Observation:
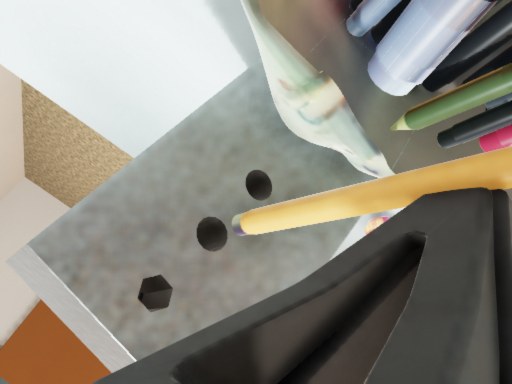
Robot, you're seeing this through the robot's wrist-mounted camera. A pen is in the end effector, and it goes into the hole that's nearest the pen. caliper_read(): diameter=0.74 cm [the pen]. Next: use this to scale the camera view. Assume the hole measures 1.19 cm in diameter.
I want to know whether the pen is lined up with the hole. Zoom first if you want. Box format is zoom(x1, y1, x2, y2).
zoom(150, 140, 320, 310)
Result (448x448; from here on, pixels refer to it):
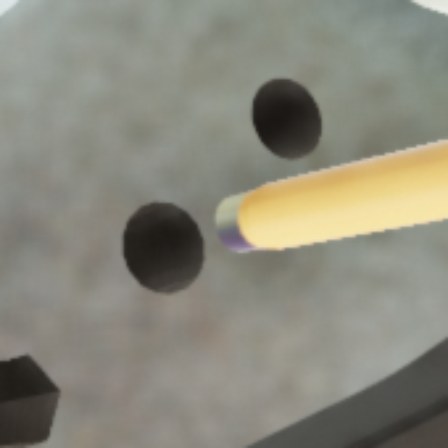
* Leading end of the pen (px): [231, 225]
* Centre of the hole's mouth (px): [164, 247]
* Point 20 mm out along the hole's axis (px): [247, 218]
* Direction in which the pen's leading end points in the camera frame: [-0.63, 0.18, 0.76]
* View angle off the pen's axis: 38°
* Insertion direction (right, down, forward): [-0.55, 0.24, 0.80]
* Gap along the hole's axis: 18 mm
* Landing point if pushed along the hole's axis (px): [159, 250]
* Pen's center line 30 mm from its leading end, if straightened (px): [390, 169]
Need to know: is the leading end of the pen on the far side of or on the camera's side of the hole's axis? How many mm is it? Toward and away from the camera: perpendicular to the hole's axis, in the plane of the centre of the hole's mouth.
Camera's side, 1 mm
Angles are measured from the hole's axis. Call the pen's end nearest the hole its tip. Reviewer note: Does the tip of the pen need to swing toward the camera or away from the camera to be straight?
The tip needs to swing 4° away from the camera.
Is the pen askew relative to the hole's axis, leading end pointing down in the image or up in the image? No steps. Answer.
Up
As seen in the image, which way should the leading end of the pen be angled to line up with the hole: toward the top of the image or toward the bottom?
bottom
